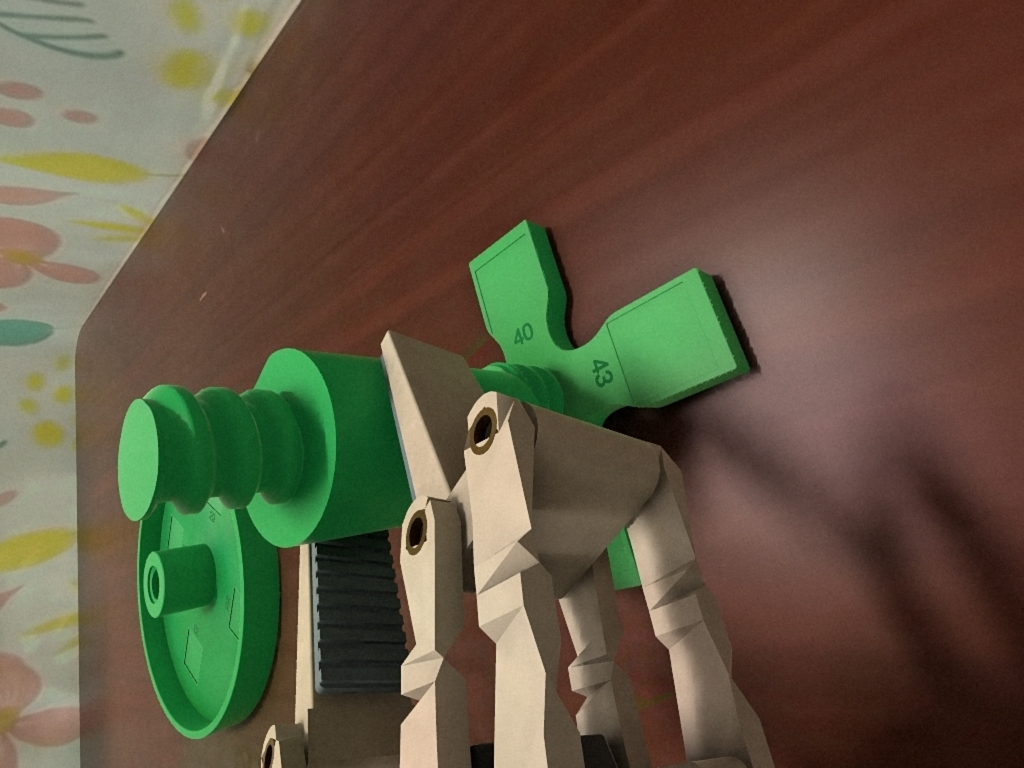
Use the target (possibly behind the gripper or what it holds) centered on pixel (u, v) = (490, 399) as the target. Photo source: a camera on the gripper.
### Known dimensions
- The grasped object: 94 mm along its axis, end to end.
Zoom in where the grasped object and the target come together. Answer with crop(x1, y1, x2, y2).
crop(240, 190, 640, 590)
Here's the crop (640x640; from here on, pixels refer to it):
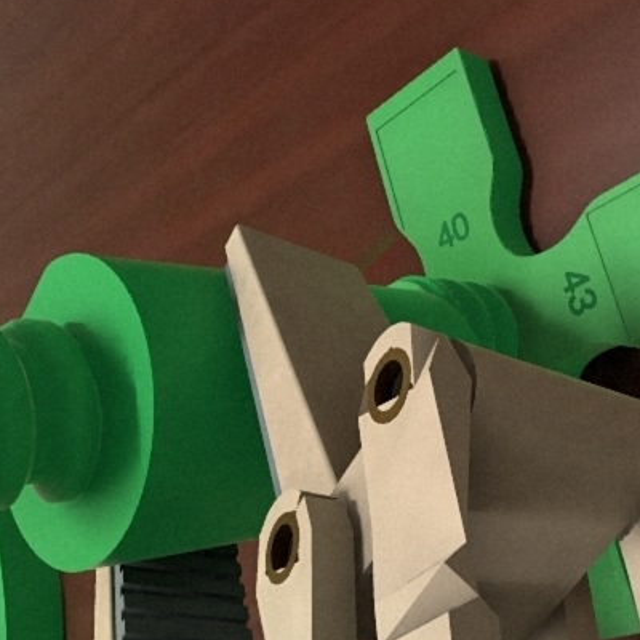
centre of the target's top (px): x=400, y=334
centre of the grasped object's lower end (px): x=403, y=398
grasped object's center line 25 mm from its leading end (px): x=304, y=401
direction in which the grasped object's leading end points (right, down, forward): [0.64, 0.05, 0.76]
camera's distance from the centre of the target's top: 17.3 cm
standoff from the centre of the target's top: 3.0 mm
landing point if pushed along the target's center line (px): x=413, y=398

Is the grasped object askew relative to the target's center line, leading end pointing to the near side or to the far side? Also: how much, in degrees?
1 degree to the far side

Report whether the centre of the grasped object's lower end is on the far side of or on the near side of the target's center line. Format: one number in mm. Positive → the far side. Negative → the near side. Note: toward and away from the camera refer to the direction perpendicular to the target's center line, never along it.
-3.7

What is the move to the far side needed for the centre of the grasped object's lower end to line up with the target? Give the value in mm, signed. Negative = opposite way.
3.7

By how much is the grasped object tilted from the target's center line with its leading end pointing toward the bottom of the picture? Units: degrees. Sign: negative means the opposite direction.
0

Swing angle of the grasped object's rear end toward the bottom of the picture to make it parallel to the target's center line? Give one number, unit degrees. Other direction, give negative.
0
